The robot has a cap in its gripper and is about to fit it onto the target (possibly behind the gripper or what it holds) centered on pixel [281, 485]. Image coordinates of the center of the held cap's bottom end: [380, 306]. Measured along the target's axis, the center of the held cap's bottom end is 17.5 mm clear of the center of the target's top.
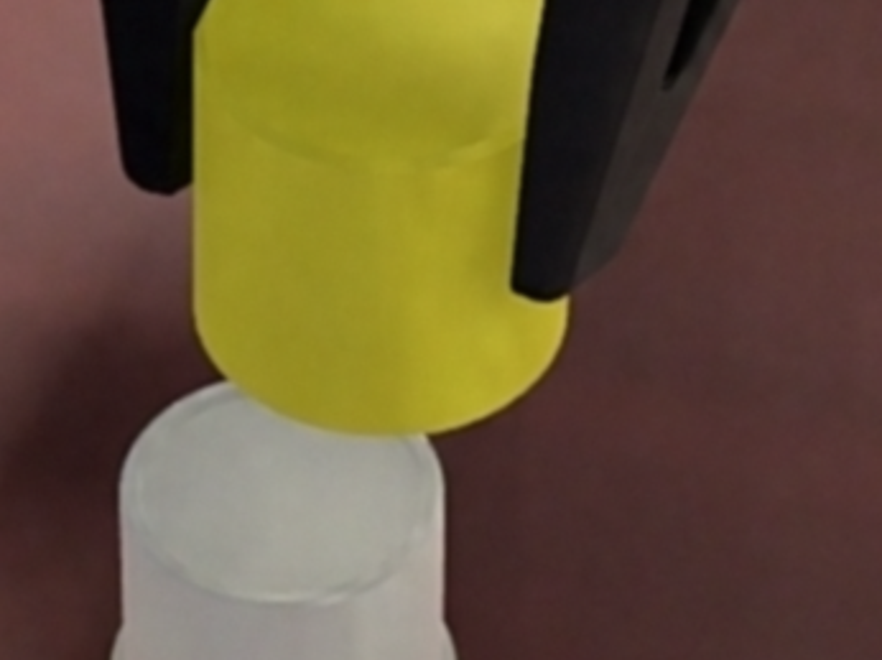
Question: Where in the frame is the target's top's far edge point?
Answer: [282, 368]

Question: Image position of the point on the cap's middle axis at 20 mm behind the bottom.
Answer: [386, 87]

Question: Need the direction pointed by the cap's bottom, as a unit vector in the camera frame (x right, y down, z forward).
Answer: [-0.05, 0.70, 0.71]

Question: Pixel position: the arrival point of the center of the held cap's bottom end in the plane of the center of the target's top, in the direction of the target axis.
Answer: [378, 484]

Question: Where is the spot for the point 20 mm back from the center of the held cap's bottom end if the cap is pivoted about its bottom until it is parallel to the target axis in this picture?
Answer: [382, 91]

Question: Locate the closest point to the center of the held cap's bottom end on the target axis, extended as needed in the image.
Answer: [280, 307]
